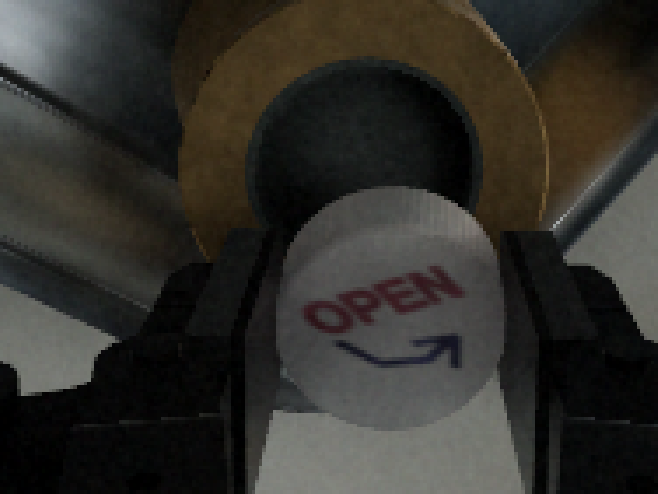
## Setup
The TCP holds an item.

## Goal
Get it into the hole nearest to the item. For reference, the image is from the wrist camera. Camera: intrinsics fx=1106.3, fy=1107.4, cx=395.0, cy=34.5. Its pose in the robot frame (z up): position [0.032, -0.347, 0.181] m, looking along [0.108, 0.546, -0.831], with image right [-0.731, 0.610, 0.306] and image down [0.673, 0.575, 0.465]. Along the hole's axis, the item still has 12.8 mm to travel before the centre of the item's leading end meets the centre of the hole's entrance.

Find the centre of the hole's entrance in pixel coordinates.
(364, 172)
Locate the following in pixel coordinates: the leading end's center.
(391, 287)
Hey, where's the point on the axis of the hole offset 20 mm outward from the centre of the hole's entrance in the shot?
(362, 215)
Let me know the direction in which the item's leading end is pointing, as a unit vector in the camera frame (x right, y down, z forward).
[0.01, -0.25, 0.97]
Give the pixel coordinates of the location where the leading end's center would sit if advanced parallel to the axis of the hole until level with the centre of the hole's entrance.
(390, 255)
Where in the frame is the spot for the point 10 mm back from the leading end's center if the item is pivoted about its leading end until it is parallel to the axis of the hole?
(391, 316)
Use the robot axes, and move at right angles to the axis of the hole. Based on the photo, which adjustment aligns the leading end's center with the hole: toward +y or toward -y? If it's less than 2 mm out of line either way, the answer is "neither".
-y
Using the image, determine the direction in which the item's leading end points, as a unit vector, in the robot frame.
[-0.07, 0.39, -0.92]
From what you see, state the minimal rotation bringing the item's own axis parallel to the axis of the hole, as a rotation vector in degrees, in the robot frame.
[3, -4, -2]
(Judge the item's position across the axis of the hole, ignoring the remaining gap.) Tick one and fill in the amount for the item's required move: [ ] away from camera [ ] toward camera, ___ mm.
Toward camera, 13.4 mm
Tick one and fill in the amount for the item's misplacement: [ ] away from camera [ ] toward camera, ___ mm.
Away from camera, 13.4 mm
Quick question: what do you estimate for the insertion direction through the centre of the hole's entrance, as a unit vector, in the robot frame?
[0.00, 0.43, -0.90]
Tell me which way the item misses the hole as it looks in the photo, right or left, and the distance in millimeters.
Right, 4.1 millimeters
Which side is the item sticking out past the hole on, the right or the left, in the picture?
right
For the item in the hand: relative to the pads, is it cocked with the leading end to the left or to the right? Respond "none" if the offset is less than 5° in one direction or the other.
none
